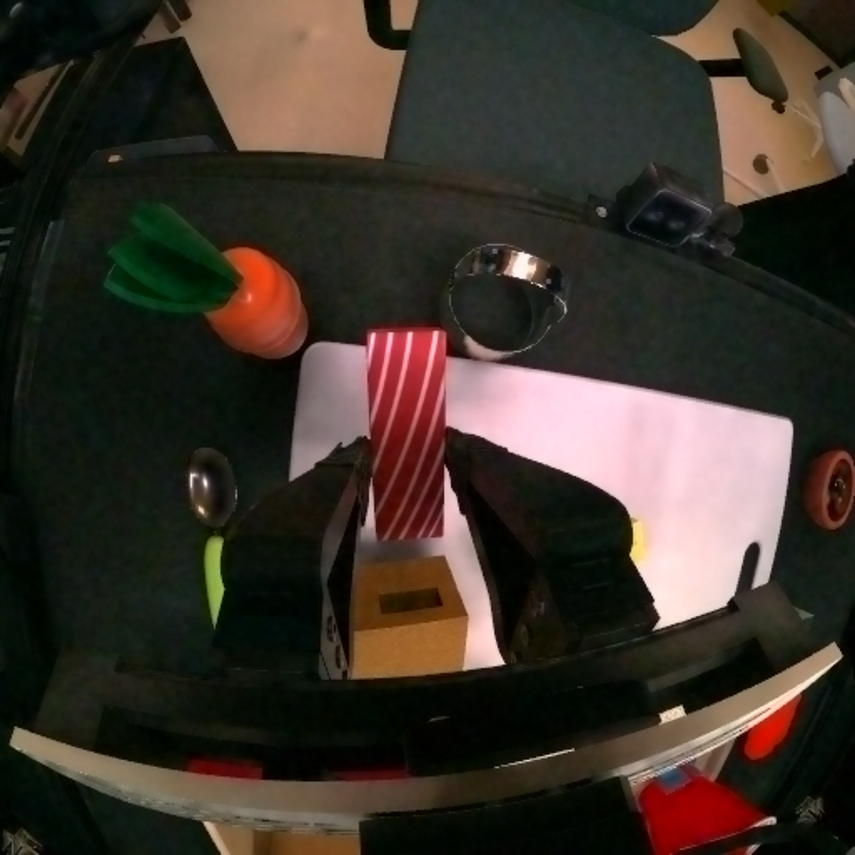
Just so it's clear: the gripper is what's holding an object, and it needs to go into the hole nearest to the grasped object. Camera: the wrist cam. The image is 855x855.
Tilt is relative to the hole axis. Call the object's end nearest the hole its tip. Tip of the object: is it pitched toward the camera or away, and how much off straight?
Toward, 2°

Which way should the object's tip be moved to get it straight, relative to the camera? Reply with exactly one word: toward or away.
away
